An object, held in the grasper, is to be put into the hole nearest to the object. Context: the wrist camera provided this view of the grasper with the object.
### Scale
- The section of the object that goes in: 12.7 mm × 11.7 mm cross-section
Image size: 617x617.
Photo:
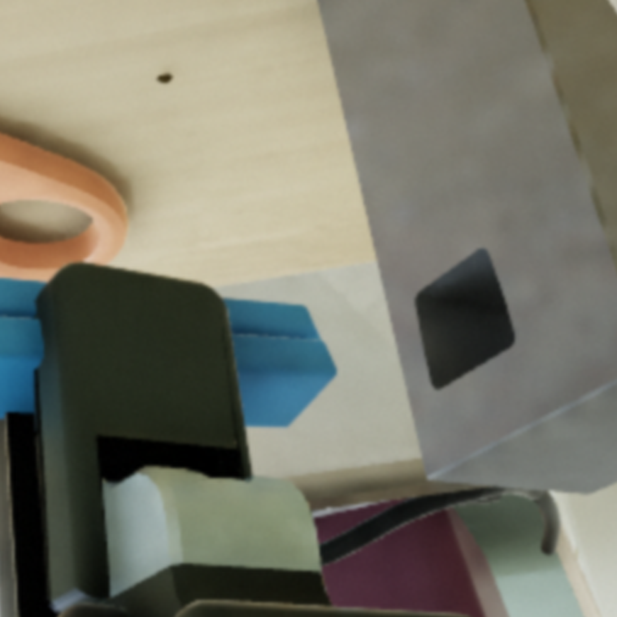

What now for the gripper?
Tilt the object's tail end 4° toward the top of the picture and 3° away from the viewer, pivoting on its leading end. Turn it 12° clockwise, as seen from its tail end. Shift the object 9.5 mm toward the top of the picture and 7.5 mm away from the viewer. Then push it straight in.

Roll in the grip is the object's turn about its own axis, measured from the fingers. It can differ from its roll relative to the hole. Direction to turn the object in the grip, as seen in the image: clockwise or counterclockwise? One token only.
clockwise

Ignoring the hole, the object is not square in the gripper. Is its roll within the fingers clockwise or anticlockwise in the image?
Anticlockwise

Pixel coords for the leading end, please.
(303, 366)

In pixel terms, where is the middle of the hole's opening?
(460, 319)

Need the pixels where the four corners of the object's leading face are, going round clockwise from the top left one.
(313, 300), (346, 373), (293, 430), (263, 359)

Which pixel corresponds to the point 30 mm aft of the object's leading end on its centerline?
(94, 355)

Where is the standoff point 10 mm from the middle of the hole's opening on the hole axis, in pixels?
(405, 309)

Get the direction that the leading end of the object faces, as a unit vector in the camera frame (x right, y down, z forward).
[0.89, 0.06, 0.45]

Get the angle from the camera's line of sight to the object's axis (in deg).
52°

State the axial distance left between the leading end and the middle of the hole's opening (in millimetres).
30.9 mm

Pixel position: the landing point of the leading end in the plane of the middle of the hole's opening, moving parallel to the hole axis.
(488, 391)
